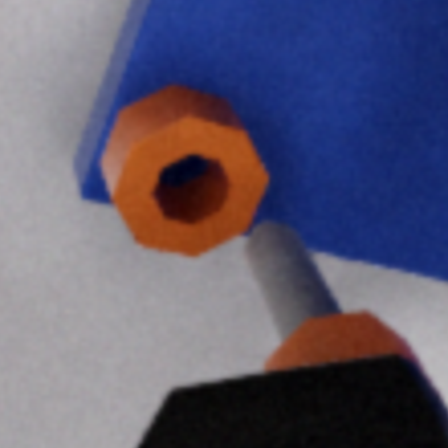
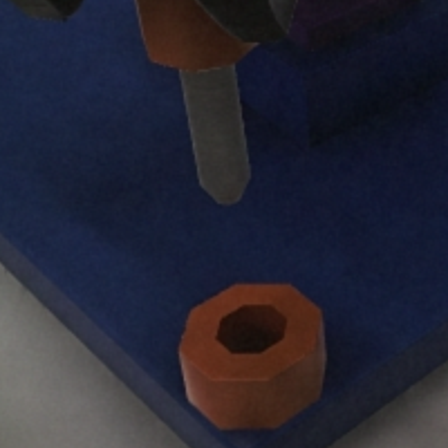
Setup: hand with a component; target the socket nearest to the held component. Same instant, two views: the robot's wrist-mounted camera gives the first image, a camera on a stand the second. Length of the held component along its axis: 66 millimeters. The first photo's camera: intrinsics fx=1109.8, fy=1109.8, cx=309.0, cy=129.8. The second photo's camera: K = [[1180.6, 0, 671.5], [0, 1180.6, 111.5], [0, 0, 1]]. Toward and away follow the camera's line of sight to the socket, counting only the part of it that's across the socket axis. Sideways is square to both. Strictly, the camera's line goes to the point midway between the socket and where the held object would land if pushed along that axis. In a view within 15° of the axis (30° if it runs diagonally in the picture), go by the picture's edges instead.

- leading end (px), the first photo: (264, 233)
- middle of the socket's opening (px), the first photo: (192, 189)
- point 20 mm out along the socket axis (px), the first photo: (224, 264)
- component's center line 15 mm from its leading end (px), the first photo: (298, 301)
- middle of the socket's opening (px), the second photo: (251, 328)
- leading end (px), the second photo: (228, 198)
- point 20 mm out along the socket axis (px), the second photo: (238, 233)
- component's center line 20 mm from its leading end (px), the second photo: (210, 89)
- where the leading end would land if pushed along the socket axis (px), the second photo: (243, 301)
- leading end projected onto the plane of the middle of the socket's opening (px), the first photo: (224, 156)

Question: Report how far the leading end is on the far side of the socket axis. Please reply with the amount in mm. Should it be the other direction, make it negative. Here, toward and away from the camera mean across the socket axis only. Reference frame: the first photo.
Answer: -2.5

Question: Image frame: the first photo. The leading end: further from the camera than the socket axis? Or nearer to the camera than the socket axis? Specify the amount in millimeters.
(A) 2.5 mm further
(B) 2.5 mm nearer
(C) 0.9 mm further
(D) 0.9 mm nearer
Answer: B

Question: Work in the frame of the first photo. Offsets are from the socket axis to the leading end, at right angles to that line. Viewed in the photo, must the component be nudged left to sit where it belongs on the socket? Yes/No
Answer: Yes

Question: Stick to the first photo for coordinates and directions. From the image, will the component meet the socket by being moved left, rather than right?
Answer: Yes

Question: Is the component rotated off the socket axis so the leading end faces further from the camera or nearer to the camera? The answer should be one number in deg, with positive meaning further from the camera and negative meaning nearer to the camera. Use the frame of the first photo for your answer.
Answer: 0.7

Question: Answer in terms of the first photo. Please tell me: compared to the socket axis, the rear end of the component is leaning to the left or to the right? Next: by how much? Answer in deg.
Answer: left, 0.8°
